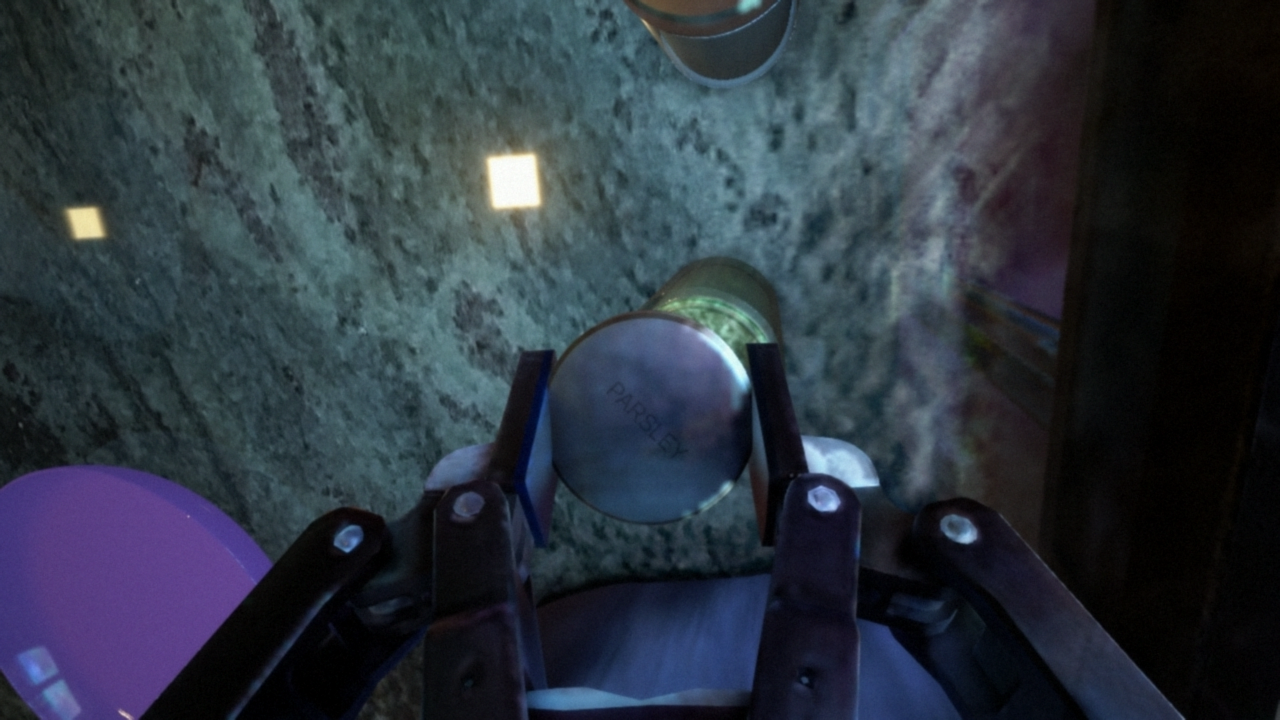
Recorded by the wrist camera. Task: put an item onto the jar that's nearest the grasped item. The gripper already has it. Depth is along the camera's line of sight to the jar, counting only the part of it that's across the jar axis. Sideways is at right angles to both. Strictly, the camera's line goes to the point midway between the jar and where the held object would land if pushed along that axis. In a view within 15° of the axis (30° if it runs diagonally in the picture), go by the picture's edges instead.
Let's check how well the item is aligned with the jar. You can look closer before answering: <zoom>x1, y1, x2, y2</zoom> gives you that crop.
<zoom>560, 150, 960, 550</zoom>
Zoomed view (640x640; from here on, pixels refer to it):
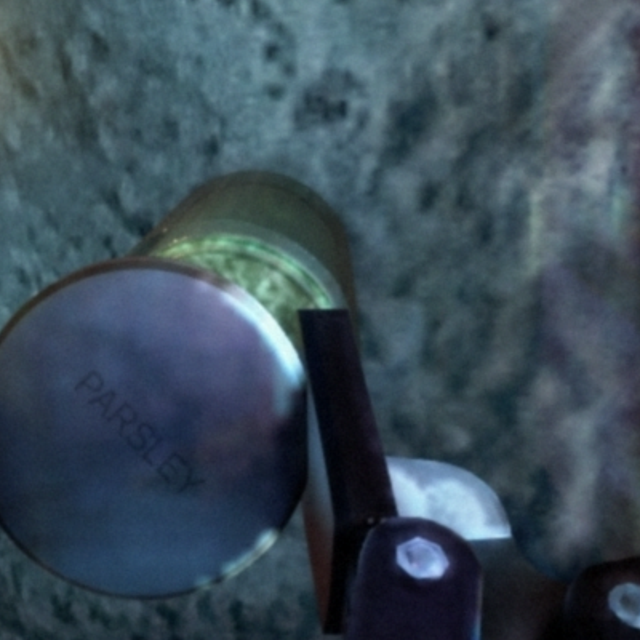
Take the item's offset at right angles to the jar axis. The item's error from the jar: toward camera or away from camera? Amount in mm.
Away from camera, 5.8 mm.
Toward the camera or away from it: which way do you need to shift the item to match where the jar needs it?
Toward
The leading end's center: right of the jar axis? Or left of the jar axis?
left
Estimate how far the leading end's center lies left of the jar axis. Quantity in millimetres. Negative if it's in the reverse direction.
6.8
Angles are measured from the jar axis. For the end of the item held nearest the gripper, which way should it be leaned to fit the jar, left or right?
left
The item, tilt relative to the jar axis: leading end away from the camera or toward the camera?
away
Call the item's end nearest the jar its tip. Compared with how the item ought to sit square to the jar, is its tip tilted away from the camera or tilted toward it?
Away from the camera
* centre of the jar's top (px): (214, 370)
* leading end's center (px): (144, 415)
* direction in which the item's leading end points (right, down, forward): [0.05, -0.11, 0.99]
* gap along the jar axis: 13.1 mm
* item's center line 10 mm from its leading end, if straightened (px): (130, 441)
